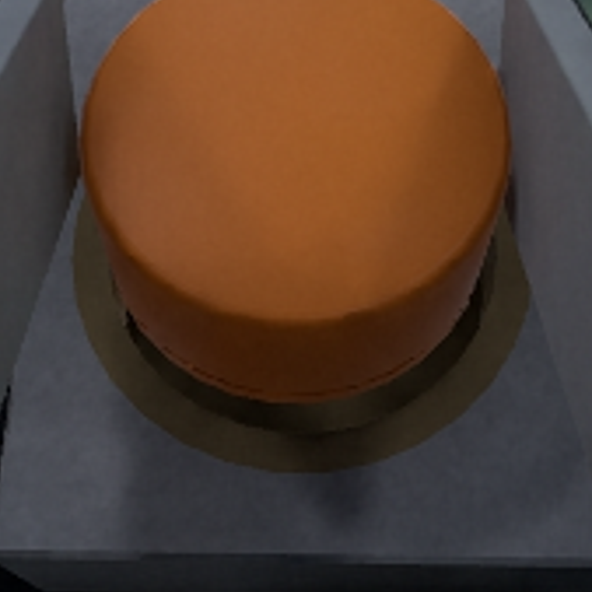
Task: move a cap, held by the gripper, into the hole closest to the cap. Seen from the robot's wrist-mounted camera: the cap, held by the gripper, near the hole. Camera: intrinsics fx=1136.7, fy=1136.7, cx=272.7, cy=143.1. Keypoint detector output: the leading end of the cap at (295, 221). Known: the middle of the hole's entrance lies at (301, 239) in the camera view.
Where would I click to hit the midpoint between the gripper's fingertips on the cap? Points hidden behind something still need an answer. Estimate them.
(284, 71)
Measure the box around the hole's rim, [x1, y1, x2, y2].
[107, 75, 495, 433]
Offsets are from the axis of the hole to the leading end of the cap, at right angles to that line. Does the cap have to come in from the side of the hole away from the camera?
No
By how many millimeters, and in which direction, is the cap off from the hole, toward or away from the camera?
3.1 mm toward the camera
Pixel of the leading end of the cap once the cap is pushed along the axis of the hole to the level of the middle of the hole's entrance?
(297, 269)
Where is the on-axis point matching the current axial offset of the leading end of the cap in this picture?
(299, 189)
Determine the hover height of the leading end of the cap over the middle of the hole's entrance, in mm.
11.1
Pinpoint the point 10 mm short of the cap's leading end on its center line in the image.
(295, 167)
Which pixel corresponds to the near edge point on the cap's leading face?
(301, 405)
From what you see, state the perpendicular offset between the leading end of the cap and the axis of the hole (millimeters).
3.1
